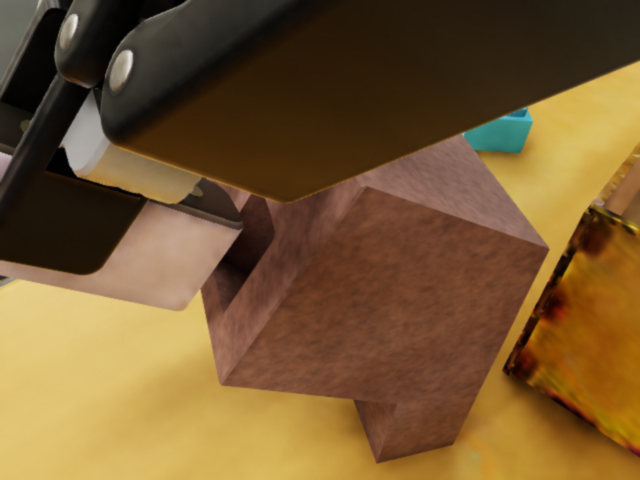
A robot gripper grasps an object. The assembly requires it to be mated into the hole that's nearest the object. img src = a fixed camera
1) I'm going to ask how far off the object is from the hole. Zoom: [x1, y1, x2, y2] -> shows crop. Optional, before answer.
[30, 150, 290, 410]
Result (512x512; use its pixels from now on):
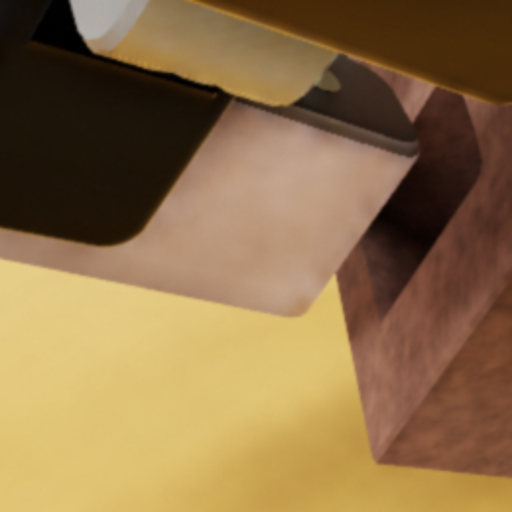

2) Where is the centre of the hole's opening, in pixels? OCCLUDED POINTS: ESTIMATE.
(415, 192)

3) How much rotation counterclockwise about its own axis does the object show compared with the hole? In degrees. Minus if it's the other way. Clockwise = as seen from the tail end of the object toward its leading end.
7

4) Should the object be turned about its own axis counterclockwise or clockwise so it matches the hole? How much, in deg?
clockwise, 7°

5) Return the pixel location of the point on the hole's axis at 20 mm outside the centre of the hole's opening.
(252, 152)

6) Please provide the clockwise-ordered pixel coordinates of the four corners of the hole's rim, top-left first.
(451, 60), (487, 165), (380, 324), (355, 214)

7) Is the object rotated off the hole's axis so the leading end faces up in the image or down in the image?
down

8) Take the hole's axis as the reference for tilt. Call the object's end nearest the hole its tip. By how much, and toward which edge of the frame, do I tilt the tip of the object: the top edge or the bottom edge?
3° toward the top edge

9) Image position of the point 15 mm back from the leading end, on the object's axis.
(239, 161)

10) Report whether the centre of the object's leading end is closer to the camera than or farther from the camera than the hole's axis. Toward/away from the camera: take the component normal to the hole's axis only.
farther

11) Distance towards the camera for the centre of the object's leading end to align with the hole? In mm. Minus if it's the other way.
1

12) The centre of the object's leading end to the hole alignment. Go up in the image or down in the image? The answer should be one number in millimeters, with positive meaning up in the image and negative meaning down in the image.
2

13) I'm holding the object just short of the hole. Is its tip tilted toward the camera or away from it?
Away from the camera.

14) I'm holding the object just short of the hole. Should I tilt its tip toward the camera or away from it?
Toward the camera.

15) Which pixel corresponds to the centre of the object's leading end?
(354, 195)
